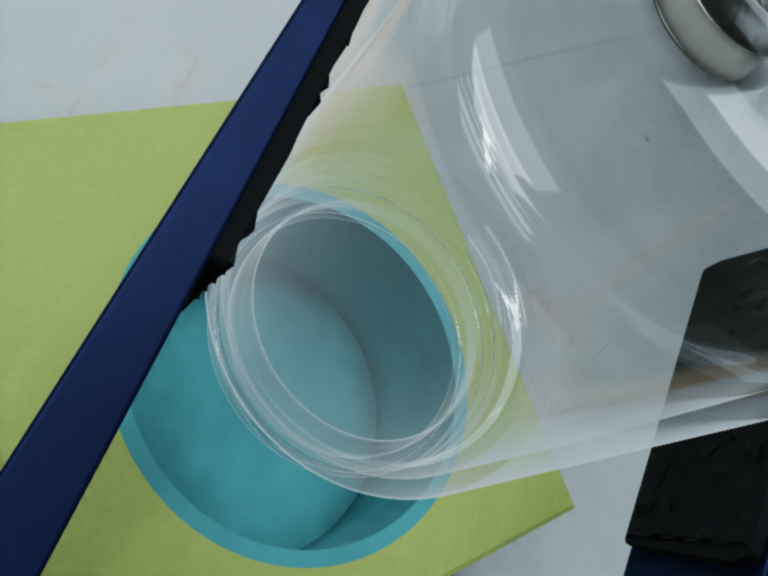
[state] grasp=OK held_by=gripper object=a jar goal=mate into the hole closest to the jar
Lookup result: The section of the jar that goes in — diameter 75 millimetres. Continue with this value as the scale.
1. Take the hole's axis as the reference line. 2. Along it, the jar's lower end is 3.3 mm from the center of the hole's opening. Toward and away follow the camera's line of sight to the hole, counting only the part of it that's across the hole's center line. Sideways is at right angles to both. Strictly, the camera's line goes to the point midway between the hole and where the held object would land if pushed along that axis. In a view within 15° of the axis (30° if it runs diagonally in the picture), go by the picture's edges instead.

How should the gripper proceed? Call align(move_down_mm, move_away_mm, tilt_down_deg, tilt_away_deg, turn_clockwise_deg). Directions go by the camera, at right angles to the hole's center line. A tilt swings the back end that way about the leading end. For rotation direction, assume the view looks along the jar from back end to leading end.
align(0.8, -9.4, 1, 3, 0)
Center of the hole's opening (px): (306, 362)
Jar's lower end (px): (343, 335)
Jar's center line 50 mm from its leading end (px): (469, 252)
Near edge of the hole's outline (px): (152, 456)
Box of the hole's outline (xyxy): [124, 197, 455, 548]
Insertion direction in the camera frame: [-0.50, 0.33, 0.80]
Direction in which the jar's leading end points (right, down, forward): [-0.46, 0.32, 0.83]
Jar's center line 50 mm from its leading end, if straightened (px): (480, 251)
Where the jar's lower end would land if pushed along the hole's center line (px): (336, 339)
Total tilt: 3 degrees
